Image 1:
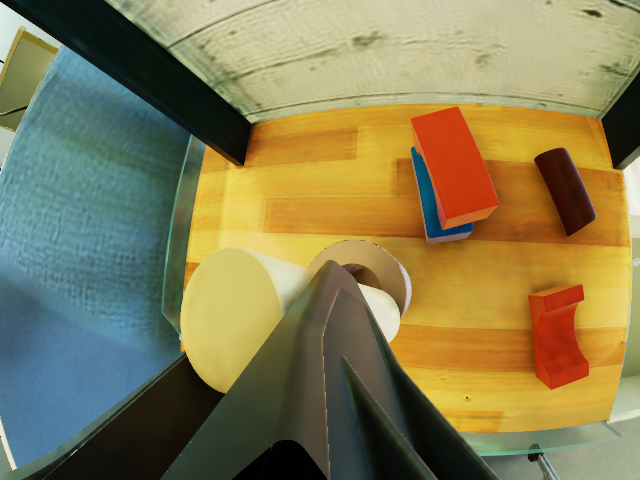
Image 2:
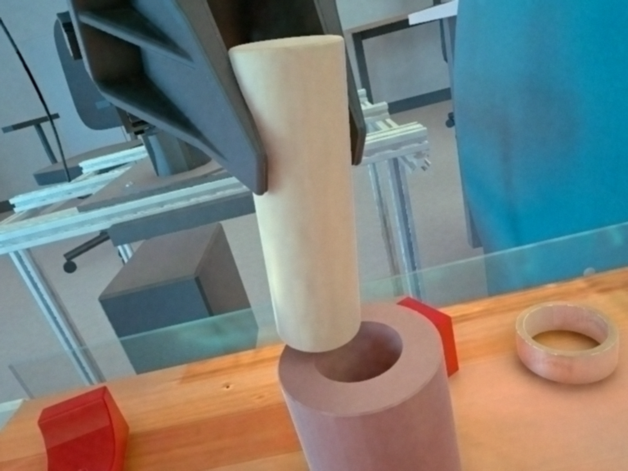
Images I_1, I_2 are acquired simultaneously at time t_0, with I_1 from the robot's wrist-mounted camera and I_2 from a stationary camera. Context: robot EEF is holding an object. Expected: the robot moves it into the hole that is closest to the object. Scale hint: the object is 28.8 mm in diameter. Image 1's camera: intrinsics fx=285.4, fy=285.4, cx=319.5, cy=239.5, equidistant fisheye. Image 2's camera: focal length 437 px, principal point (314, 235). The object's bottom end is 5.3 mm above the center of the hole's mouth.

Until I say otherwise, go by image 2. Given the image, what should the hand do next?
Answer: Swing the object's rear end 8 deg left and 6 deg farther from the camera, pivoting on its leading end. Shift the object 10.0 mm right and 11.7 mm closer to the camera. Then slide it straight in.
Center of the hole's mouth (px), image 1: (351, 293)
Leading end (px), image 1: (369, 319)
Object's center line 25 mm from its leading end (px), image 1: (349, 320)
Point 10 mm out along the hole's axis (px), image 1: (346, 294)
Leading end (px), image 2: (318, 323)
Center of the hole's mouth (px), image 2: (356, 349)
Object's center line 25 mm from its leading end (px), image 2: (311, 262)
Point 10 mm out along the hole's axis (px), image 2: (350, 324)
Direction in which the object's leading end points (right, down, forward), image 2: [0.10, 0.88, 0.47]
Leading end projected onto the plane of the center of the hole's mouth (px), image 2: (322, 336)
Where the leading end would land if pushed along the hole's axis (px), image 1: (371, 318)
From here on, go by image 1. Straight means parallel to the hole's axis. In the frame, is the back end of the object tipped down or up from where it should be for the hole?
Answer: up
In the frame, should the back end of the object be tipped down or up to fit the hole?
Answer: down
